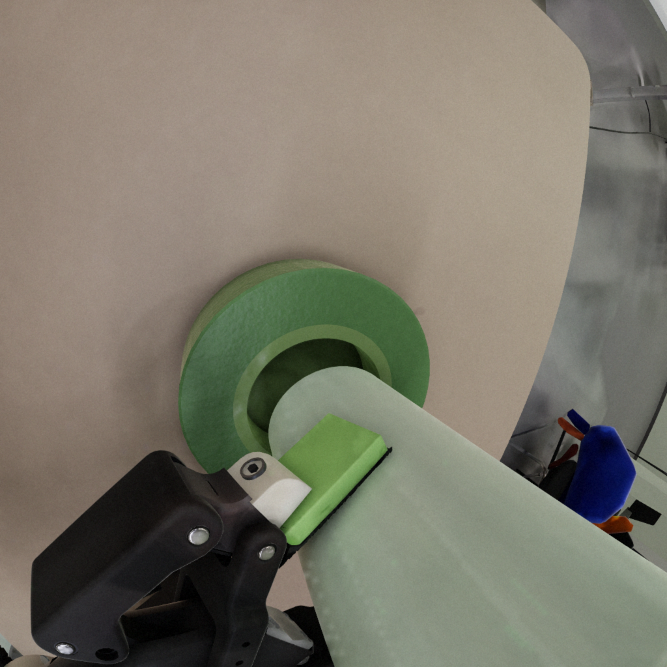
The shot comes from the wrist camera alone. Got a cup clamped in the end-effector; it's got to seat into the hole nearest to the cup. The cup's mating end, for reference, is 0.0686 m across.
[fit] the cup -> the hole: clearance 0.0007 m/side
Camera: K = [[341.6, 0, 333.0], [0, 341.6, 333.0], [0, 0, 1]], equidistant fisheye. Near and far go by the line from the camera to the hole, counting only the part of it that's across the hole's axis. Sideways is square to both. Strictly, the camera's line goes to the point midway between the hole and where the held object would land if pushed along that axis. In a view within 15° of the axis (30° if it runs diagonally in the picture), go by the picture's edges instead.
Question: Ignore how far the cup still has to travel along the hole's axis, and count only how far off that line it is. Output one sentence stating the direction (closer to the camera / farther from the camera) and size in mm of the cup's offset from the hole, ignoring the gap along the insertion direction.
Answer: The cup is 13 mm farther from the camera.
